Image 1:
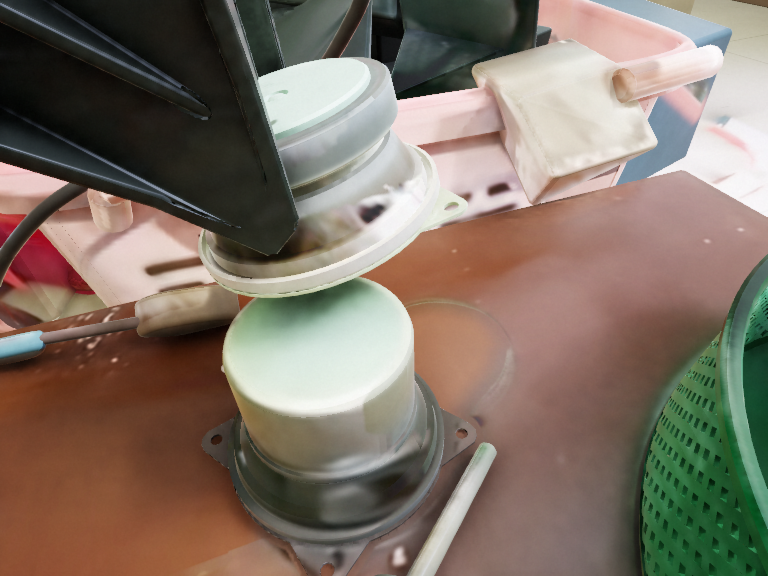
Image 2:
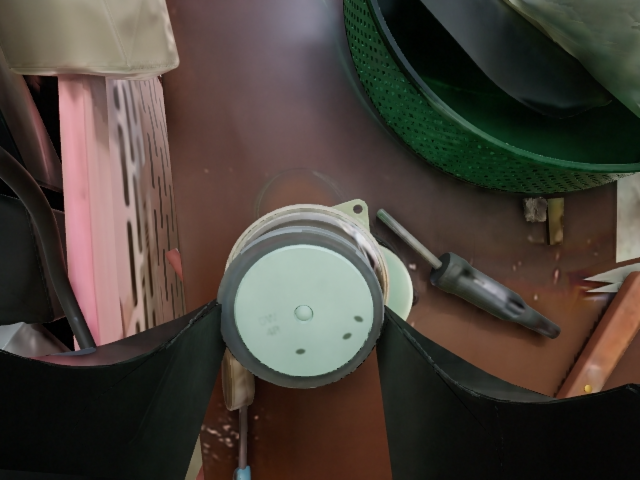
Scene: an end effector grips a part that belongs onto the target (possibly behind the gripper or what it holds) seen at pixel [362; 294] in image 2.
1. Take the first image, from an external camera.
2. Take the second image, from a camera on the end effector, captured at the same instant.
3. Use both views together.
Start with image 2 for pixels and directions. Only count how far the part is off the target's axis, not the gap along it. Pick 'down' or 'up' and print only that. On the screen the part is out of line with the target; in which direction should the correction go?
down
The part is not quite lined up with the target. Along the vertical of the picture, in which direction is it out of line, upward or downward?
Upward
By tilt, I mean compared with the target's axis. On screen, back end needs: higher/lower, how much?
Higher, 12.2°
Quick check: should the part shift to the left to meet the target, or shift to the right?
It should shift to the right.
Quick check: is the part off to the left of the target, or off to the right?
It's off to the left.
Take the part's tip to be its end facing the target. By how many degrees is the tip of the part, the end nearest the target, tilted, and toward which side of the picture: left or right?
2.6° to the right
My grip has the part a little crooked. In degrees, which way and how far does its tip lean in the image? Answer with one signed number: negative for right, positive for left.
-2.6°
